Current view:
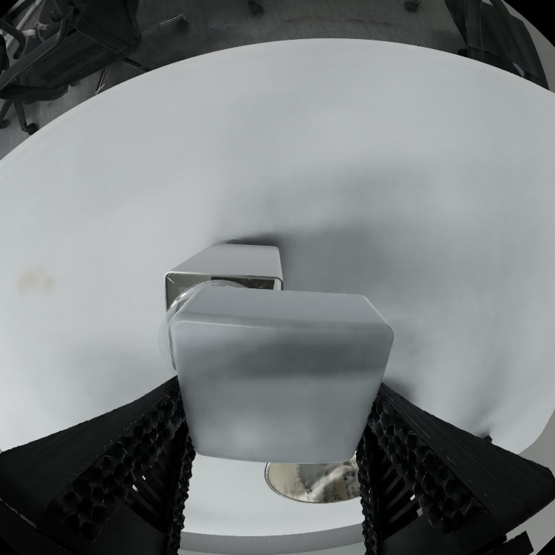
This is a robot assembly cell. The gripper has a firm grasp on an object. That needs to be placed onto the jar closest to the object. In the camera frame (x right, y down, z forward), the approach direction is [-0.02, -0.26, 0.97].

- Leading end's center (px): (278, 365)
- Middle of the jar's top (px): (213, 351)
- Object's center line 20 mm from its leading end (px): (278, 402)
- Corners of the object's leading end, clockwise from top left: (195, 284), (371, 294), (341, 419), (206, 412)
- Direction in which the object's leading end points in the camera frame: [0.01, -0.28, 0.96]
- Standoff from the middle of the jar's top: 14.3 mm
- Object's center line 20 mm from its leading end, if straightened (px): (279, 401)
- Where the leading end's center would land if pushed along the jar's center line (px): (277, 346)
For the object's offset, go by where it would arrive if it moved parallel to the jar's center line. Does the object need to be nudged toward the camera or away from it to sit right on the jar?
Away from it
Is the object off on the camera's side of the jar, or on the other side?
the camera's side
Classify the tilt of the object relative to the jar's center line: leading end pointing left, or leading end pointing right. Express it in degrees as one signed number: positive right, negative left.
+1
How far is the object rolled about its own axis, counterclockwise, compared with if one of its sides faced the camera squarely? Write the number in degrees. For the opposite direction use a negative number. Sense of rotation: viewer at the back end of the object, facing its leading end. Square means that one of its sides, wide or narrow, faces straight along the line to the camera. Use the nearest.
-3
